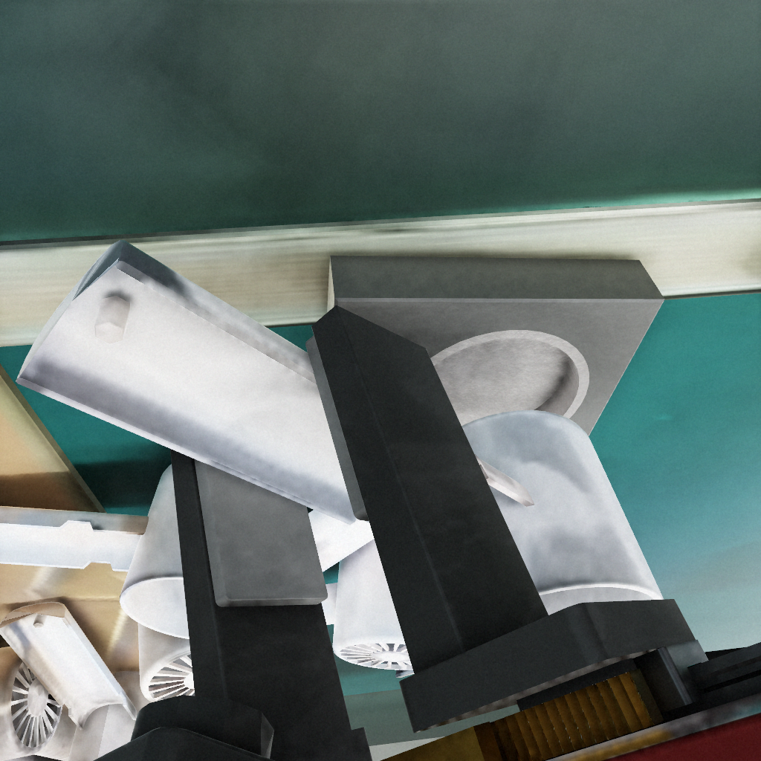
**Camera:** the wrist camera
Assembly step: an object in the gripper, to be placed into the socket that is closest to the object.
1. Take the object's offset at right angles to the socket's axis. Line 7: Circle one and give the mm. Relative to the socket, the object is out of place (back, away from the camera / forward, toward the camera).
Forward, toward the camera, 4 mm

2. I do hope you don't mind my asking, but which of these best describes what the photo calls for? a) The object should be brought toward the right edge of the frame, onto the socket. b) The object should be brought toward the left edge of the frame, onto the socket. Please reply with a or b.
a
